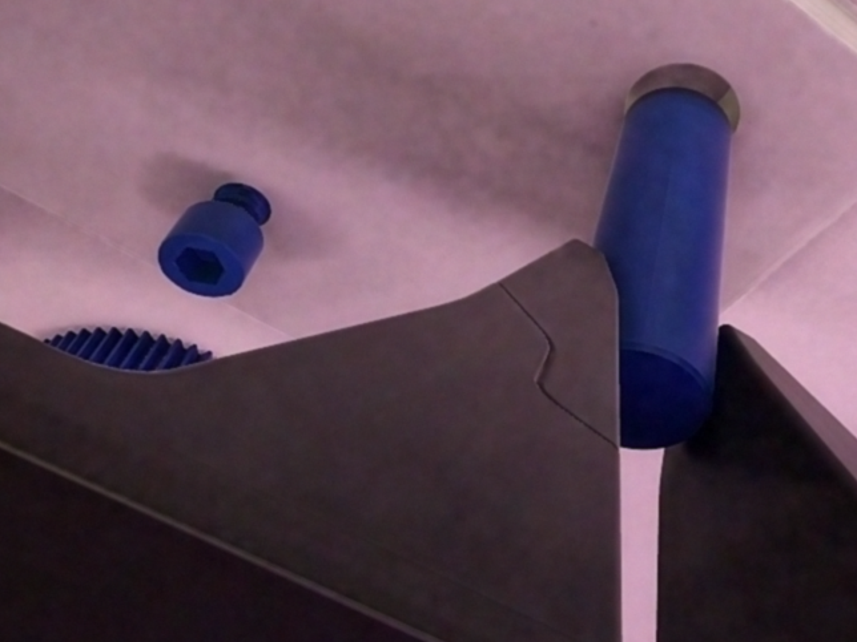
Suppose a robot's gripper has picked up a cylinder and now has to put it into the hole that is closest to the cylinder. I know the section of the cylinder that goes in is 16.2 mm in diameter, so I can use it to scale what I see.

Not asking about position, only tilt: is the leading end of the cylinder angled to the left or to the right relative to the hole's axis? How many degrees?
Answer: right, 4 degrees
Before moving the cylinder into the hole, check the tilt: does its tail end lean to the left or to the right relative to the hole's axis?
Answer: left
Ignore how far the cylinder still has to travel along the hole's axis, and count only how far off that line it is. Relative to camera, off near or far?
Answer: Far
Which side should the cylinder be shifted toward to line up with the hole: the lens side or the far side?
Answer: the lens side
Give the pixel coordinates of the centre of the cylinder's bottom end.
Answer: (677, 132)
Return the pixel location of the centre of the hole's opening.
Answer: (681, 114)
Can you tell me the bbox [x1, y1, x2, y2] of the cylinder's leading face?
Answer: [622, 85, 732, 176]
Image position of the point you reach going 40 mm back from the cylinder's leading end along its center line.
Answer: (645, 332)
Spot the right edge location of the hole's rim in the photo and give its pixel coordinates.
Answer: (739, 115)
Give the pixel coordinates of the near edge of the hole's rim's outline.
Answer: (683, 63)
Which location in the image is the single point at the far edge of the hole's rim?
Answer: (680, 161)
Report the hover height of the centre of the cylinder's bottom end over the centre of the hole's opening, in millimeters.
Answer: 2.3 mm
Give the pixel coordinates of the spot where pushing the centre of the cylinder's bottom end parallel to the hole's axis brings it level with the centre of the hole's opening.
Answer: (677, 124)
